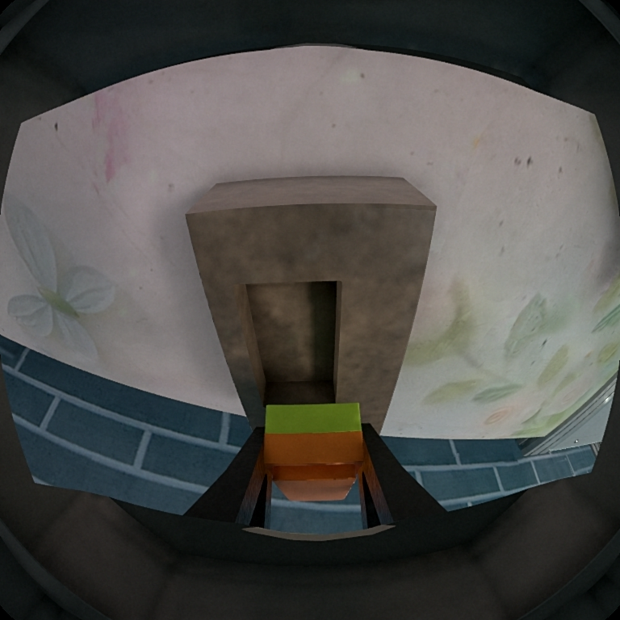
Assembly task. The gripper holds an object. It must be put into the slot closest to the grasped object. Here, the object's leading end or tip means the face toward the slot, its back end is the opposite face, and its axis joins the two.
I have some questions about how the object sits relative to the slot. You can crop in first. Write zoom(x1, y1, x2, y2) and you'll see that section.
zoom(110, 200, 470, 560)
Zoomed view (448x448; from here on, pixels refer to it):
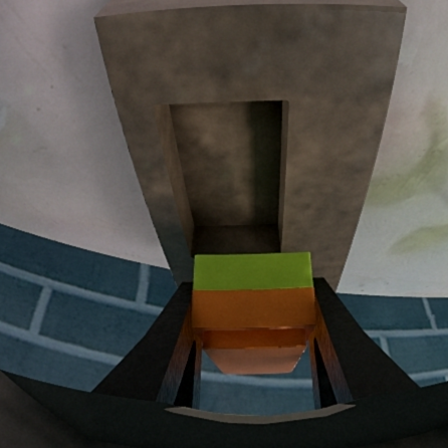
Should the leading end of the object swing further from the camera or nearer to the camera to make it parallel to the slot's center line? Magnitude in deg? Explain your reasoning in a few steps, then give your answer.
Leading end at [254, 292]
20 mm back along its center line: [255, 349]
If it were straight, that would be at [256, 347]
The difference has a component of 2.6 px further from the camera
At about 0.96 px/mm, that's 2.6 / 0.96 = 2.7 mm
Its back end leans asin(2.7 / 20) = 8° that way, so its leading end points nearer to the camera
So: 8 degrees further
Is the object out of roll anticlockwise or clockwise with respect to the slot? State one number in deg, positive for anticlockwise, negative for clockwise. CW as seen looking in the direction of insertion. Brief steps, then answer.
Across its leading end, its midline runs from [209, 293] to [300, 290]
Matched to the slot, that would run from [209, 293] to [300, 290]
So it's rolled about 0°
So: 0
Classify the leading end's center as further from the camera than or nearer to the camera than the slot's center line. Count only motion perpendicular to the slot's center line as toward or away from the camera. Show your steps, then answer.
Leading end at [254, 292], slot at [229, 197]
Gap along the axis ≈ 11.8 mm
Pushed straight in, it lands at [253, 263]
Its miss has a component of 65.7 px further from the camera
Scale that way ≈ 1.84 px/mm
Offset = 65.7 / 1.84 = 35.7 mm
So: further
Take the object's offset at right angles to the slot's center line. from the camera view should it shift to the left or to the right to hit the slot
to the left
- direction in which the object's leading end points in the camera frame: [-0.01, -0.73, 0.69]
